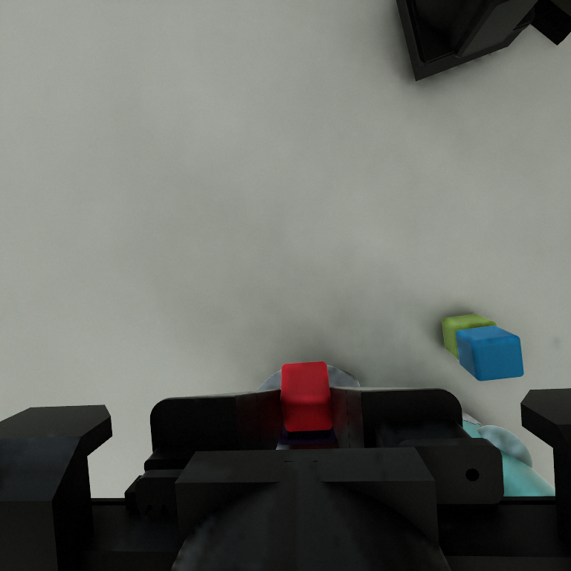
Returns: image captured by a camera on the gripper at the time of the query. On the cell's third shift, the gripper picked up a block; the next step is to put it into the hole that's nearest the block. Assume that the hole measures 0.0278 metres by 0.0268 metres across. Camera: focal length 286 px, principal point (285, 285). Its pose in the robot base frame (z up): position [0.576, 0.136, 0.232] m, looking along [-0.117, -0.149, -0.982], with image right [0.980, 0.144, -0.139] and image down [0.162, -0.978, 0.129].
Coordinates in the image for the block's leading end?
(308, 410)
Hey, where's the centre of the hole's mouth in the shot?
(306, 414)
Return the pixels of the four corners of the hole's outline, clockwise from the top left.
(284, 393), (328, 391), (331, 438), (281, 439)
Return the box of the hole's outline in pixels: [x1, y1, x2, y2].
[281, 391, 331, 439]
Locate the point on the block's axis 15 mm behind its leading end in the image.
(306, 393)
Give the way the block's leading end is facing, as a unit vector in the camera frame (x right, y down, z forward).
[0.11, 0.83, 0.54]
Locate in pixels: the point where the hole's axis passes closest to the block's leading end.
(304, 409)
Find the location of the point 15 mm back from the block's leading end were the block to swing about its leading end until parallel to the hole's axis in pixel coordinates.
(304, 395)
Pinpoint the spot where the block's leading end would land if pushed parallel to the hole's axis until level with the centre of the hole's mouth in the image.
(309, 414)
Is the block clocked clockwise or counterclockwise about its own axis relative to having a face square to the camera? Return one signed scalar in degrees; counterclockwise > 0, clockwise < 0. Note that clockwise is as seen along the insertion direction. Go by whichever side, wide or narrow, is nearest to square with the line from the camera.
-3.1
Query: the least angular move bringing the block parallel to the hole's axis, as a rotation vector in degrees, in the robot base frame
[4, -1, 3]
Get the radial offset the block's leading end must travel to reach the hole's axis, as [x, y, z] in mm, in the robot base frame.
[-1.8, -0.3, -0.4]
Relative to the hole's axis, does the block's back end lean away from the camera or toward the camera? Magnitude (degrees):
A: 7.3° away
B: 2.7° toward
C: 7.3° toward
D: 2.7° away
D
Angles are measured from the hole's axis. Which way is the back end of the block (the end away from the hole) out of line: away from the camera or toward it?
Away from the camera
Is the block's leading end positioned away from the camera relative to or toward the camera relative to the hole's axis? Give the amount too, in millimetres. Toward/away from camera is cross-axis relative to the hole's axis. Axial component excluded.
Toward, 0.9 mm
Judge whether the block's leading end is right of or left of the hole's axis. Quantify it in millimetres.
Right, 1.7 mm
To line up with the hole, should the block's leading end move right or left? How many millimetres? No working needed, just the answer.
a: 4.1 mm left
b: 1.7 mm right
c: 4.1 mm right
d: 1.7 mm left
d
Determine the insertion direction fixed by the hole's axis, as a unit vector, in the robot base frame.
[0.24, -0.83, -0.50]
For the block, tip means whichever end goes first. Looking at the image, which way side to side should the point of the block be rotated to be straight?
Right
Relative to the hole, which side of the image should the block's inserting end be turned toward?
Right
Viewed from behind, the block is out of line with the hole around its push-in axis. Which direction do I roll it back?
Clockwise
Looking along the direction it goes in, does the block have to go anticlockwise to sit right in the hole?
No
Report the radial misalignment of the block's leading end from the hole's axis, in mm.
1.9 mm
